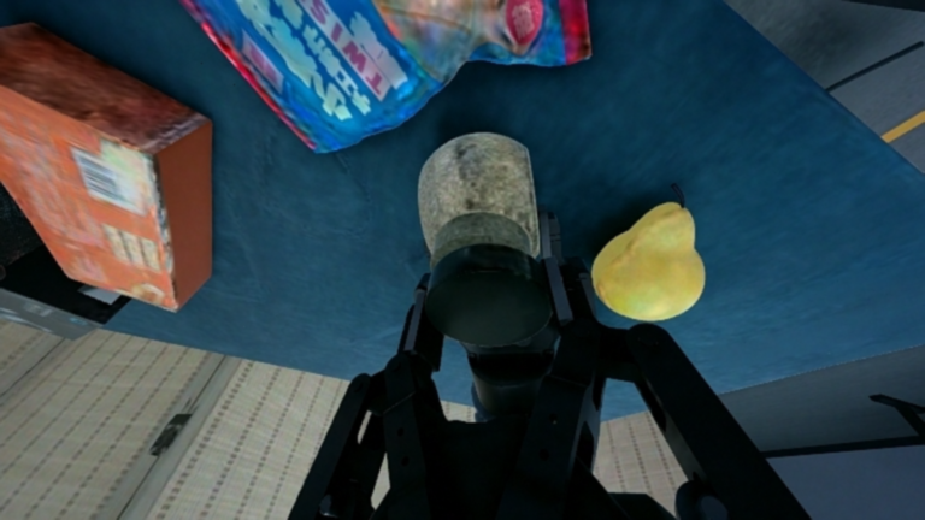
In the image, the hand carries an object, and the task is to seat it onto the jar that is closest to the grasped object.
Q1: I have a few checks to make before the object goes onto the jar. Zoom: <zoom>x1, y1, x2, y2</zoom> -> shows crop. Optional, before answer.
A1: <zoom>370, 150, 590, 370</zoom>
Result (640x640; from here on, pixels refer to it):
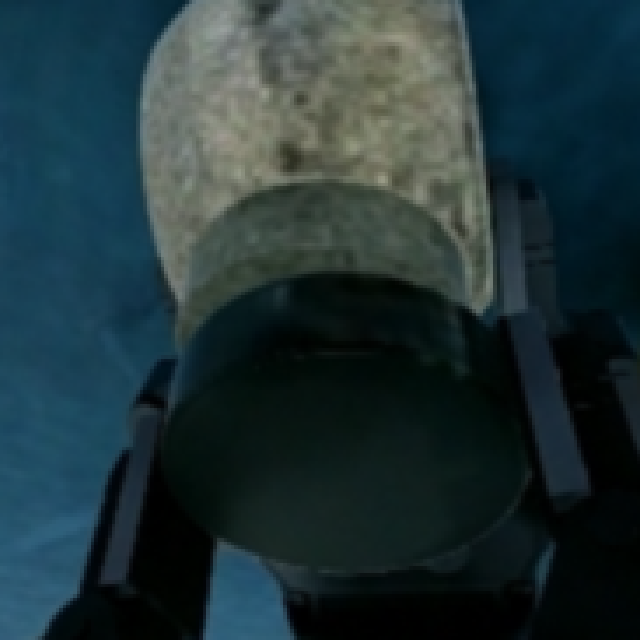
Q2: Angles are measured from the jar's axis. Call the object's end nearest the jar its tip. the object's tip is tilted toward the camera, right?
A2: no
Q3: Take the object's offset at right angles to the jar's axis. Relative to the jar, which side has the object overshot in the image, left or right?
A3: Right
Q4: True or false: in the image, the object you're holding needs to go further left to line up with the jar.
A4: True
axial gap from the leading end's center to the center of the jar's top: 7.4 mm
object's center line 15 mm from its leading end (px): (341, 465)
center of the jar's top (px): (322, 355)
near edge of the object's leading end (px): (347, 266)
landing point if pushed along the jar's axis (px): (342, 365)
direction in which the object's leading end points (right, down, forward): [0.07, -0.68, 0.73]
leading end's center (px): (341, 397)
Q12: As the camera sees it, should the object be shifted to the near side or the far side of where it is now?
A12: the near side
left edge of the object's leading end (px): (175, 393)
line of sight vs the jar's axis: 50.3°
